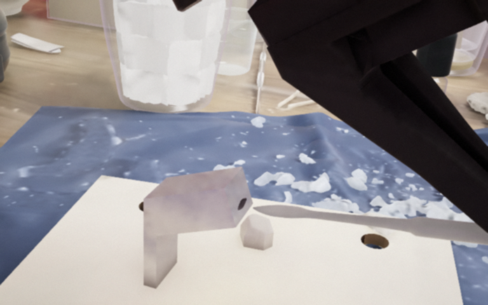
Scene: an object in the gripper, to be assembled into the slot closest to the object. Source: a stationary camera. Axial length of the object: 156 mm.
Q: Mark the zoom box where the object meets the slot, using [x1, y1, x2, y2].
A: [210, 150, 330, 270]
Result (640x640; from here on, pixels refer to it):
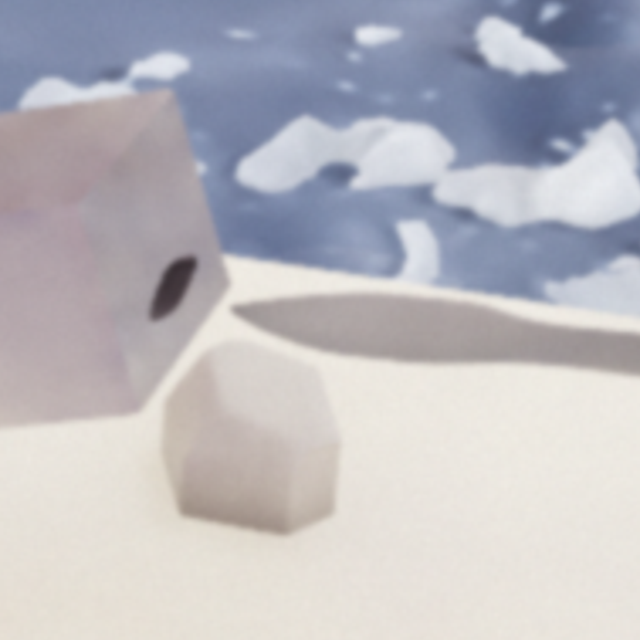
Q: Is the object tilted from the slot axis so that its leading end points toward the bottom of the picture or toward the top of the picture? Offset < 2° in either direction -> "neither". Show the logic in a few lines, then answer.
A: Leading end at (230, 308)
10 mm back along its center line: (386, 327)
If it were straight, that would be at (391, 289)
The difference has a component of 36.9 px toward the bottom of the picture
At about 17.77 px/mm, that's 36.9 / 17.77 = 2.1 mm
Its back end leans asin(2.1 / 10) = 12° that way, so its leading end points toward the top of the picture
So: Up
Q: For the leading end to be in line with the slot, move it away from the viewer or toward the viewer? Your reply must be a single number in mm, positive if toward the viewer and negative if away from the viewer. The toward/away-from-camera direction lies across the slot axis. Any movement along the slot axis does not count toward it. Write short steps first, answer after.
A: Leading end at (230, 308), slot at (173, 286)
Gap along the axis ≈ 3.2 mm
Pushed straight in, it lands at (180, 314)
Its miss has a component of 4.4 px away from the viewer
Scale that way ≈ 7.05 px/mm
Offset = 4.4 / 7.05 = 0.6 mm
So: 0.6
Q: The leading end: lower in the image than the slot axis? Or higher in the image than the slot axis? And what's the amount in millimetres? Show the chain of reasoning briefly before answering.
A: Leading end at (230, 308), slot at (173, 286)
Gap along the axis ≈ 3.2 mm
Pushed straight in, it lands at (180, 314)
Its miss has a component of 28.3 px toward the bottom of the picture
Scale that way ≈ 17.26 px/mm
Offset = 28.3 / 17.26 = 1.6 mm
So: Lower, 1.6 mm
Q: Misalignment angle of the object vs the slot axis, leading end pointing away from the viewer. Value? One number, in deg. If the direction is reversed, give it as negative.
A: 5
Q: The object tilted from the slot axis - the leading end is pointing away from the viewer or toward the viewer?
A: Away
